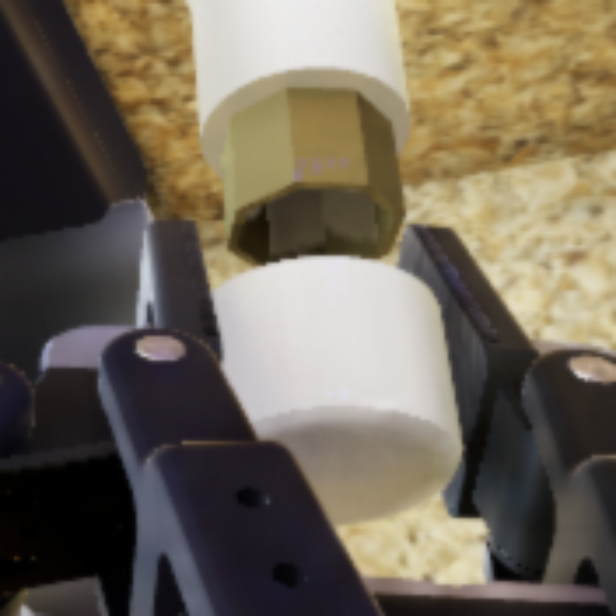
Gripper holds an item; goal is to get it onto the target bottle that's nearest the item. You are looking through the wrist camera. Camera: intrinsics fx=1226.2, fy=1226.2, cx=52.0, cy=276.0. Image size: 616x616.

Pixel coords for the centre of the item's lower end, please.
(312, 331)
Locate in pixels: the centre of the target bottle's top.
(314, 233)
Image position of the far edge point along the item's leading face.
(319, 394)
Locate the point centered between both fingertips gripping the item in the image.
(289, 284)
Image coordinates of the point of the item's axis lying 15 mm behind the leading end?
(324, 438)
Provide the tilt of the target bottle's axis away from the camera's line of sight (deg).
56°
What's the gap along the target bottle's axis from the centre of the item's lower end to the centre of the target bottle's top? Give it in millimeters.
23 mm
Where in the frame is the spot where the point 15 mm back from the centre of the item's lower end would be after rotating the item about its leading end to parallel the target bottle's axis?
(322, 442)
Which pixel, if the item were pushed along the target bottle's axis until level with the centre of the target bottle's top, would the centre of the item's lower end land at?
(298, 183)
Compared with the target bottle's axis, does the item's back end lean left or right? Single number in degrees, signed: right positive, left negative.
1
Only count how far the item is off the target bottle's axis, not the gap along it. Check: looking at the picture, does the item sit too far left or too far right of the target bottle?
Too far left
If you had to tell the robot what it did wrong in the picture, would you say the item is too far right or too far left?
I'd say it's too far left.
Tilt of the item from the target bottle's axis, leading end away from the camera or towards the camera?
Away
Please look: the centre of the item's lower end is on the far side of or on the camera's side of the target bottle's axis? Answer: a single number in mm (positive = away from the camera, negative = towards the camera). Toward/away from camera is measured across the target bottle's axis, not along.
-12
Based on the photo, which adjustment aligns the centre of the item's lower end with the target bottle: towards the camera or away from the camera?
Away
